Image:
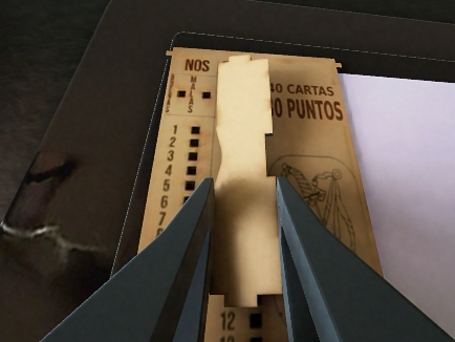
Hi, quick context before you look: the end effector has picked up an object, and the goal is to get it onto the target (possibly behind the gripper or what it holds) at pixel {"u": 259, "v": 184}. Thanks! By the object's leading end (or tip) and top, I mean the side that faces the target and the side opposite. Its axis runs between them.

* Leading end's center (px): (245, 158)
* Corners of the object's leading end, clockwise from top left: (219, 61), (268, 56), (283, 305), (211, 306)
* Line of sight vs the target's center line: 21°
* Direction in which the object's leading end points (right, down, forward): [0.12, 0.50, 0.86]
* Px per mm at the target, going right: 2.6
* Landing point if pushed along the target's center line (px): (242, 169)
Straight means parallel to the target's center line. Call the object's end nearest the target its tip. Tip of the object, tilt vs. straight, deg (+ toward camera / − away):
-9°
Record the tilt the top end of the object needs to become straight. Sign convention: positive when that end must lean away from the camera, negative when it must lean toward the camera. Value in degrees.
9°
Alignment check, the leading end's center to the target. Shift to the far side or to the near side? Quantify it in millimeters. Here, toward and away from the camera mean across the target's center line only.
Near side, 3.6 mm
